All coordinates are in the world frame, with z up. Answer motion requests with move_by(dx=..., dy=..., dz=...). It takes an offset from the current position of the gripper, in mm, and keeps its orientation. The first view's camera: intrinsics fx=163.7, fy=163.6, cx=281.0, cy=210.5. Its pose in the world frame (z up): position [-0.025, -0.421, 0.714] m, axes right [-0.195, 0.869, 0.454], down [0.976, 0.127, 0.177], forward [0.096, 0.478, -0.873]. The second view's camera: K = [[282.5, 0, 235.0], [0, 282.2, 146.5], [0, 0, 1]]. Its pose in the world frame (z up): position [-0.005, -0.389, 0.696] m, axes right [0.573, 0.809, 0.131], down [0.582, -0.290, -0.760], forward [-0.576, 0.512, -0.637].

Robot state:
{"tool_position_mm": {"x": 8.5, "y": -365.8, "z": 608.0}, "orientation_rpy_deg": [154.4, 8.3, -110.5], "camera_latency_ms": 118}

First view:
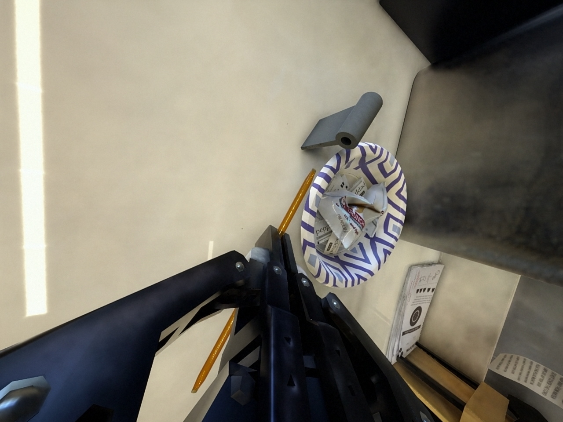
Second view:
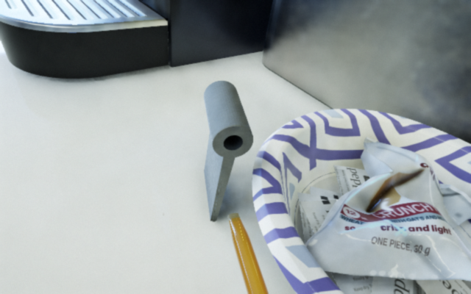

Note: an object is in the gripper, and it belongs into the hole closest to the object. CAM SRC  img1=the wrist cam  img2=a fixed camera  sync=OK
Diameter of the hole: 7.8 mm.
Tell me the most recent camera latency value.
118 ms
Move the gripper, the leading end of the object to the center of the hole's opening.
move_by(dx=-23.2, dy=14.9, dz=9.1)
